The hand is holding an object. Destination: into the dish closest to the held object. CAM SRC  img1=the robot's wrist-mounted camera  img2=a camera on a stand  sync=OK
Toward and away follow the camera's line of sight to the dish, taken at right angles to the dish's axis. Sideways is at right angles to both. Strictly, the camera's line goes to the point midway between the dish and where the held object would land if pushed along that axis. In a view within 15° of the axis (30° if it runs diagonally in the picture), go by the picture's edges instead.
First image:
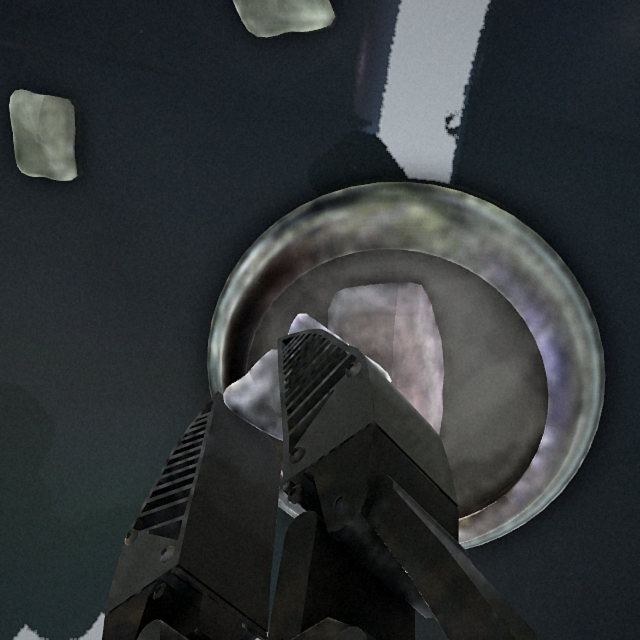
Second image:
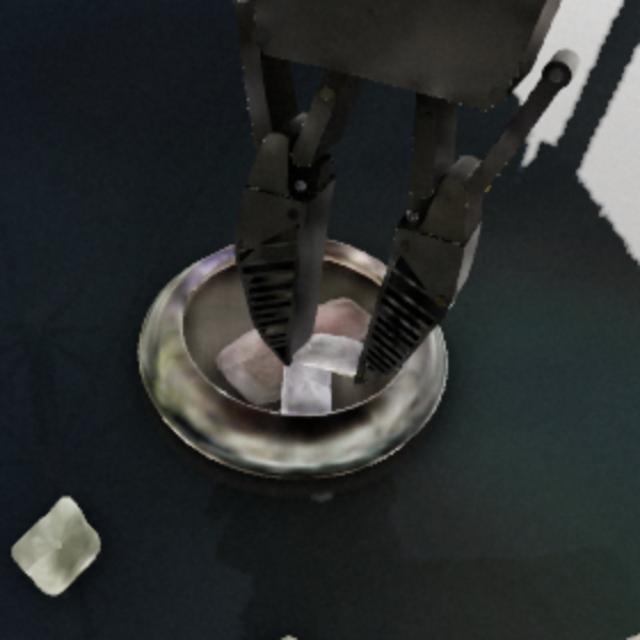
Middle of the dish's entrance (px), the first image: [389, 399]
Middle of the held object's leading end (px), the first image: [282, 398]
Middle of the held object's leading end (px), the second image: [333, 357]
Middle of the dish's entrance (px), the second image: [297, 321]
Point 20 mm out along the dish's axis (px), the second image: [303, 284]
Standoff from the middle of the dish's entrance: 1.09 cm
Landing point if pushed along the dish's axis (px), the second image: [330, 376]
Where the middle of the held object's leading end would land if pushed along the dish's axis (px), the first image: [291, 384]
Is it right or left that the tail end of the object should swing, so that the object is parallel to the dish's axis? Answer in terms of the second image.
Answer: Left
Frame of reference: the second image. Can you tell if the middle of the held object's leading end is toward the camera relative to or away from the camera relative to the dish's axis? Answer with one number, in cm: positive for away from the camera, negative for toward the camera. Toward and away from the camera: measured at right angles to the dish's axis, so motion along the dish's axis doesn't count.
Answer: -2.50
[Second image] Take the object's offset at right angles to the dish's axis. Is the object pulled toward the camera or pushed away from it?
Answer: pulled
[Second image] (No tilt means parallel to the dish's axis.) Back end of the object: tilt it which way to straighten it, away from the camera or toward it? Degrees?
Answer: Toward the camera, 26°
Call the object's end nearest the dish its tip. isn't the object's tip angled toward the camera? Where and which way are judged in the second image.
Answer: yes
